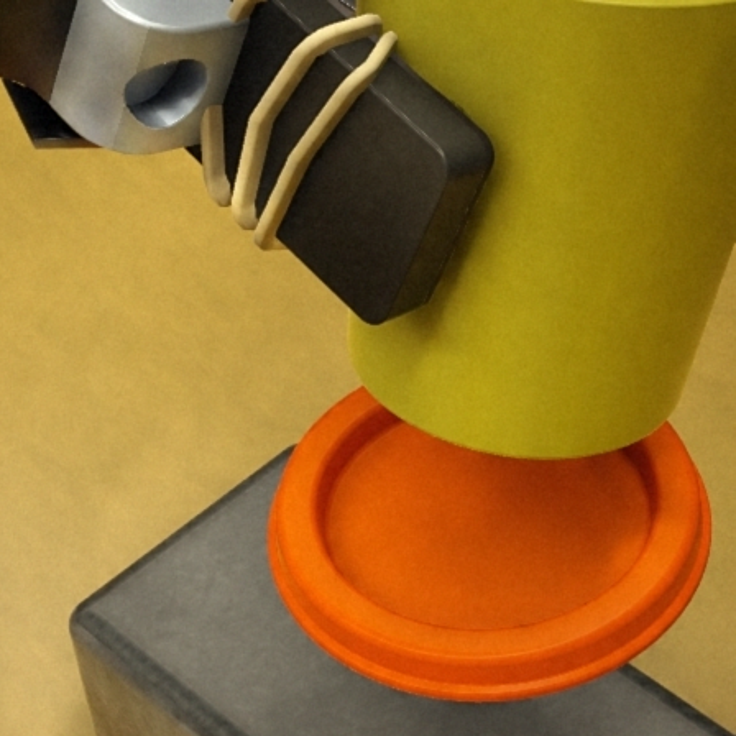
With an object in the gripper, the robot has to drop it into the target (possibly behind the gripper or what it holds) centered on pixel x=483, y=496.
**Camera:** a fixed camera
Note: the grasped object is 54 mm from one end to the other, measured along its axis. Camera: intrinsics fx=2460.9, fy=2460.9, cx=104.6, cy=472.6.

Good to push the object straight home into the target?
Not yet. Tilt the object's back end 10.6° left and 10.0° towards the camera, pivoting on its bottom. Shift the object 4 mm left and 4 mm away from the camera. Then push it straight in.

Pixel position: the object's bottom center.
(513, 362)

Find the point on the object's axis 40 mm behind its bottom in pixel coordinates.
(574, 28)

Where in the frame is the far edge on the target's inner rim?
(478, 377)

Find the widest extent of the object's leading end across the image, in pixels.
339 px

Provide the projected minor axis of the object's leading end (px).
186 px

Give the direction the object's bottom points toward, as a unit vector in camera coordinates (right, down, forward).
[-0.05, 0.79, 0.61]

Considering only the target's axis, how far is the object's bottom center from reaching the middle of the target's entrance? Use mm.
26 mm

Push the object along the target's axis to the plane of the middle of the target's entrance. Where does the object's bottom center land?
(519, 523)

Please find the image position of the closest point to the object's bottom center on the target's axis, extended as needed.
(474, 336)

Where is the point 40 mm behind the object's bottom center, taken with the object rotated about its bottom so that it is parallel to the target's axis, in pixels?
(501, 66)

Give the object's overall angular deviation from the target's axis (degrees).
14.5°
